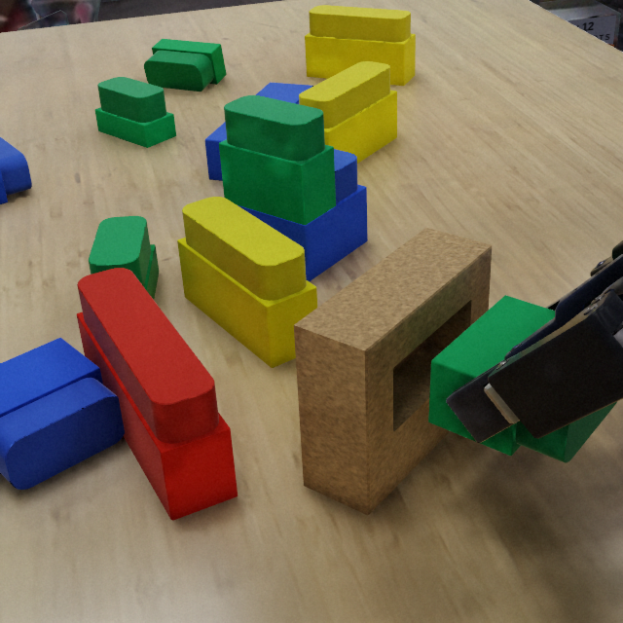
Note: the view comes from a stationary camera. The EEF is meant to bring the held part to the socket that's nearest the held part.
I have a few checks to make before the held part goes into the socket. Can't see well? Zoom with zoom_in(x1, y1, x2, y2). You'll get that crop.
zoom_in(280, 160, 570, 450)
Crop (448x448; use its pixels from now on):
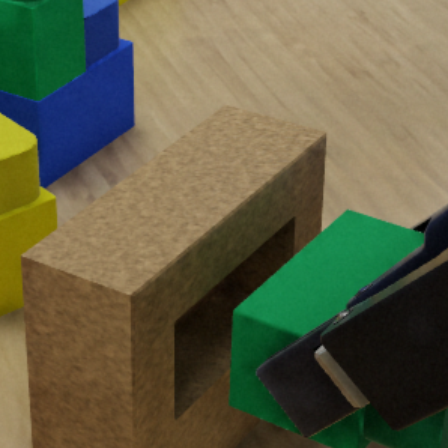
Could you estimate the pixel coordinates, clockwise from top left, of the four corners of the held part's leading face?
(232,310), (348,207), (340,299), (228,407)
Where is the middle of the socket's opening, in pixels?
(236,315)
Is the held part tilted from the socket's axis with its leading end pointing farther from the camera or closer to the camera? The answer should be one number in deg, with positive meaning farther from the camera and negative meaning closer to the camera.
0
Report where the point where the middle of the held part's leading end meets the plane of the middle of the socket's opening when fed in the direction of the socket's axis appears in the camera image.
(243,288)
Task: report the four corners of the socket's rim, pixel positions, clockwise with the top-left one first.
(174,321), (295,215), (291,309), (174,421)
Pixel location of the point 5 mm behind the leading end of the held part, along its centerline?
(306,310)
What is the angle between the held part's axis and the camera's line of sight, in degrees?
68 degrees
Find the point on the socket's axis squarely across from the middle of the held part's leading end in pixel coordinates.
(282,331)
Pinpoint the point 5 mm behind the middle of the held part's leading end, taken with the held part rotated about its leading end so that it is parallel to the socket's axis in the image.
(306,309)
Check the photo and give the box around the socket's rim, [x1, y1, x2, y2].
[174, 215, 295, 421]
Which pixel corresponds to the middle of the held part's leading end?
(290,304)
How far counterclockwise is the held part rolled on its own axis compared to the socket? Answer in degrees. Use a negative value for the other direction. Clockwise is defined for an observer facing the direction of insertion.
-1
